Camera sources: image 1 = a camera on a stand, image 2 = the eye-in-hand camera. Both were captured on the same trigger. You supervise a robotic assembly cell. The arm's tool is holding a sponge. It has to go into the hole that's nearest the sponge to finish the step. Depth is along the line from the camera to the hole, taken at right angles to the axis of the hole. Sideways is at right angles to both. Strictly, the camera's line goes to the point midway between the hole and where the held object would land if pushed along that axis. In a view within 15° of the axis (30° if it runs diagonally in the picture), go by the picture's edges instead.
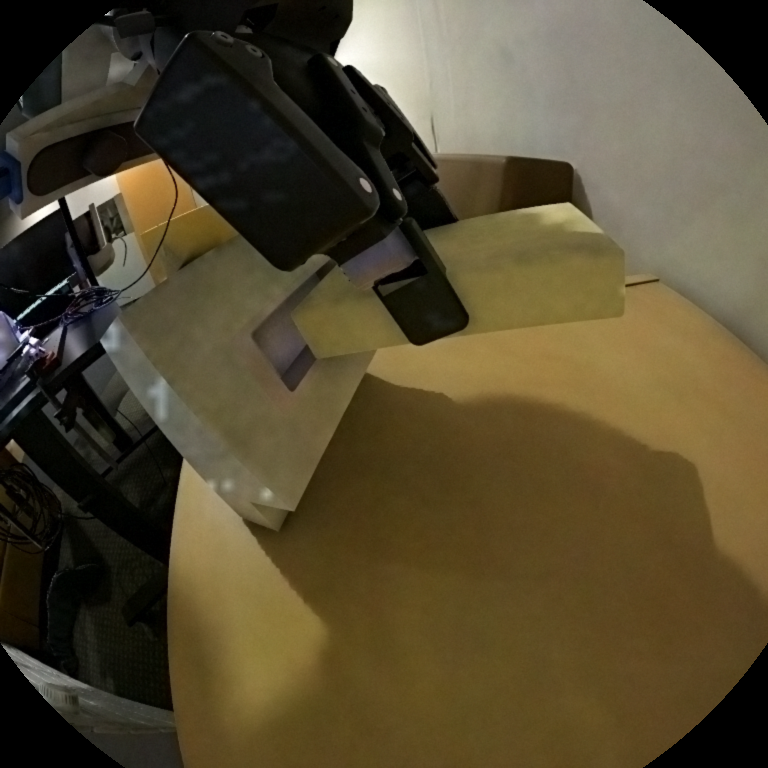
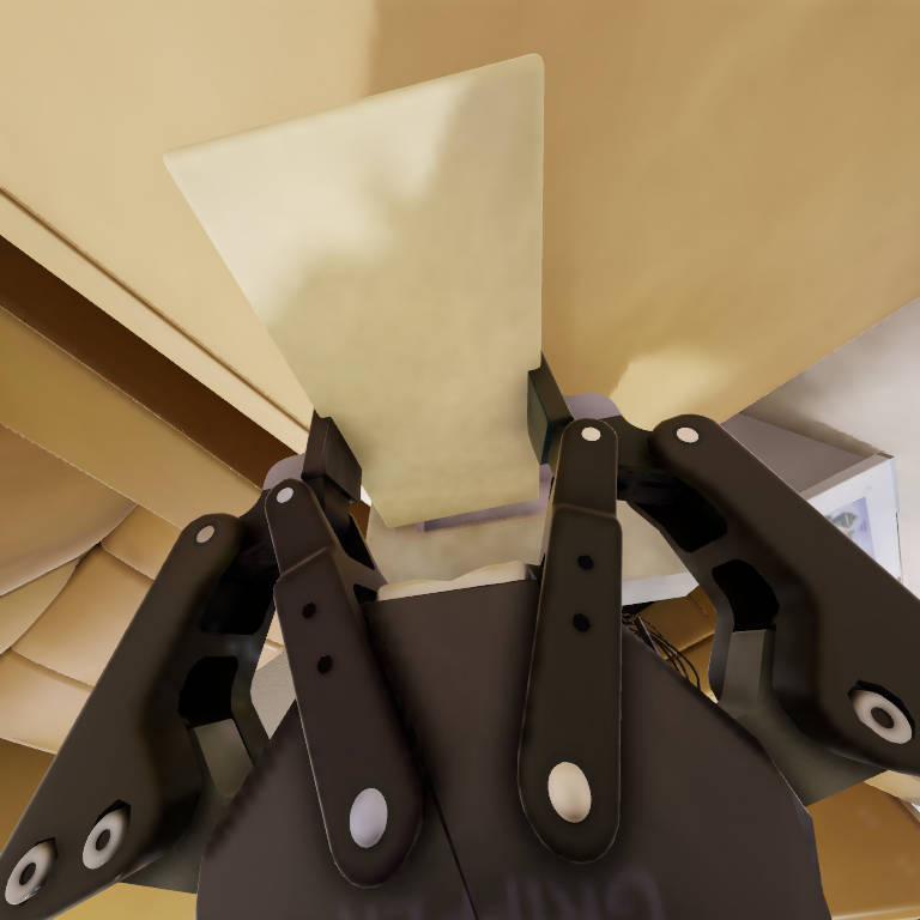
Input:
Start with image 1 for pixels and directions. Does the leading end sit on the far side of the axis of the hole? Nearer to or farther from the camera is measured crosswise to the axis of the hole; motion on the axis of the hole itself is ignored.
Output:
yes
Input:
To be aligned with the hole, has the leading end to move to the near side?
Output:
yes
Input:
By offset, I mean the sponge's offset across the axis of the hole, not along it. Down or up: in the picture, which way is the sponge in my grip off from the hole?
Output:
up
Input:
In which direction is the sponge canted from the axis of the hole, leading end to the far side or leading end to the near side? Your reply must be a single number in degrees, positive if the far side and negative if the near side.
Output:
-3
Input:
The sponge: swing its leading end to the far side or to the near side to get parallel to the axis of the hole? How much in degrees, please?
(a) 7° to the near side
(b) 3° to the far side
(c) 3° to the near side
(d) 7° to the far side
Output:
b
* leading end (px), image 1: (334, 297)
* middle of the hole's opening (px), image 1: (315, 313)
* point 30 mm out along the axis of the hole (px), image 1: (374, 295)
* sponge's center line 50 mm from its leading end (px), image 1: (437, 272)
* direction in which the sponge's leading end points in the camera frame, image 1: [-0.89, 0.09, 0.44]
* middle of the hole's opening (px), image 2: (493, 493)
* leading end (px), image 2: (460, 495)
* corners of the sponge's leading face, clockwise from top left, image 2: (391, 490), (525, 463), (540, 500), (387, 530)
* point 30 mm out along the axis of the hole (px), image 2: (488, 447)
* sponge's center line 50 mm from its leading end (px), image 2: (434, 402)
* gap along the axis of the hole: 0.2 cm
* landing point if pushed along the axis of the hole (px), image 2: (460, 497)
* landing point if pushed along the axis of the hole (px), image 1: (330, 298)
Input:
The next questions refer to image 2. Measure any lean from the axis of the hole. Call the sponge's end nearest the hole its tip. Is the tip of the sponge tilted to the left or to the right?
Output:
The tip is tilted to the right.
